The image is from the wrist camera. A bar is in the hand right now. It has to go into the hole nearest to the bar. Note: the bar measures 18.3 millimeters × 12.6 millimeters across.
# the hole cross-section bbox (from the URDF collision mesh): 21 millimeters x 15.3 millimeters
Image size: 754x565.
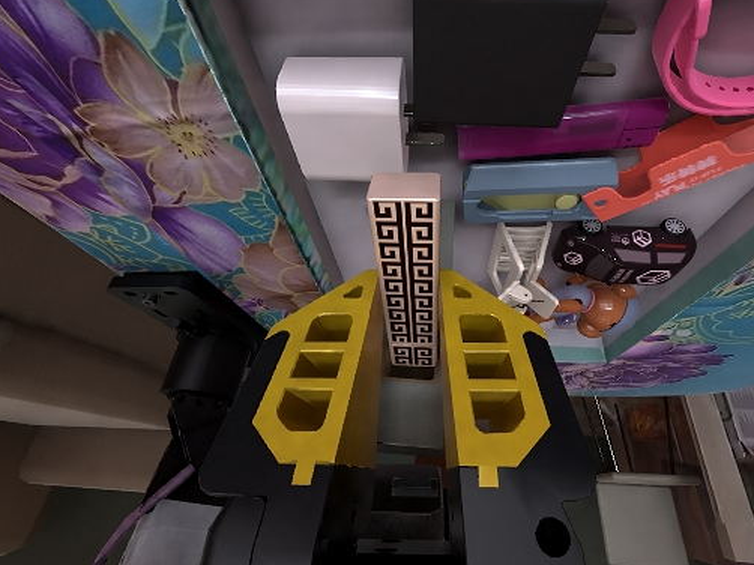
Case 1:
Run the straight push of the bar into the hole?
Not yet. Swing the bar's rear end 12° closer to the camera, pivoting on its leading end. Move the bar 0.22 cm left and 0.15 cm closer to the camera. Then push it straight in.
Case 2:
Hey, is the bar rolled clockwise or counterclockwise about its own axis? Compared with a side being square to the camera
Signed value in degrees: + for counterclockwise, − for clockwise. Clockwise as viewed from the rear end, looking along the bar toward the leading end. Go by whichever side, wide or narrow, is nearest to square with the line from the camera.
-7
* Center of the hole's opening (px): (410, 360)
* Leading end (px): (414, 354)
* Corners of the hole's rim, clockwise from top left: (387, 341), (436, 345), (433, 380), (383, 376)
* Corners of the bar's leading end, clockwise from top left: (394, 340), (436, 342), (435, 368), (391, 366)
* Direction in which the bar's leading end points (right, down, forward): [0.02, 0.66, 0.75]
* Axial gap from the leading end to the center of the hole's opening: 0.32 cm
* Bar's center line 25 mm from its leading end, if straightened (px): (412, 330)
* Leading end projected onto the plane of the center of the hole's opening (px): (414, 356)
